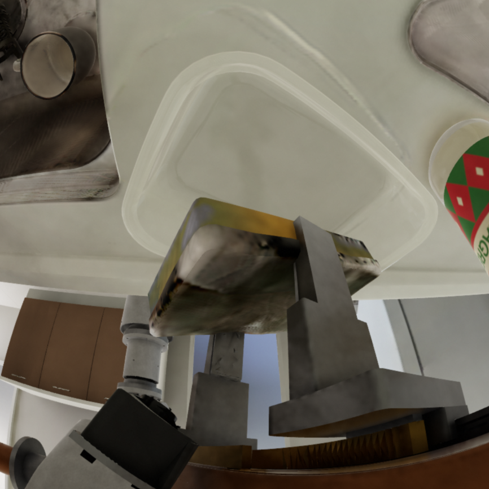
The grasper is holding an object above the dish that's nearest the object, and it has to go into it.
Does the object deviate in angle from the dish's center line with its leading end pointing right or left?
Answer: left

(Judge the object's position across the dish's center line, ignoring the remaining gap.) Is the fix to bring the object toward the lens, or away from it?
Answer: Away from the lens, 10 mm.

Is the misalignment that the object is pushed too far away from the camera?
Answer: No

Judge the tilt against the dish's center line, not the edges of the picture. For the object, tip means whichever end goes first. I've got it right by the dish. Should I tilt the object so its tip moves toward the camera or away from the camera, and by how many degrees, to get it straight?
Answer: Tip away from the camera, 7°

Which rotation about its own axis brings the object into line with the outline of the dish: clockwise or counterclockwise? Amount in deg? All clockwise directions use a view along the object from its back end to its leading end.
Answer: 0 degrees

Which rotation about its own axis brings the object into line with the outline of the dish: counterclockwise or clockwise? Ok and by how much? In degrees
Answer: 0 degrees

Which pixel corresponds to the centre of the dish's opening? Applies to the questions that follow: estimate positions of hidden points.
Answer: [294, 225]

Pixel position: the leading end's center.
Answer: [260, 265]

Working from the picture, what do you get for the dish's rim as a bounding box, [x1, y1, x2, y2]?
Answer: [132, 68, 428, 298]

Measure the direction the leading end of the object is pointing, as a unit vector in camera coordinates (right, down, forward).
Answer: [-0.29, -0.80, 0.52]

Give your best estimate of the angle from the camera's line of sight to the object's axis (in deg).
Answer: 60 degrees

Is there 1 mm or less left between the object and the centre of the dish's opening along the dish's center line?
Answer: no

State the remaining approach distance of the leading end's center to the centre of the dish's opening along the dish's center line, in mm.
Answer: 33 mm

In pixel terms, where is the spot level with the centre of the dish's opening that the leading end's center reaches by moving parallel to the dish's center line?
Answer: [257, 217]
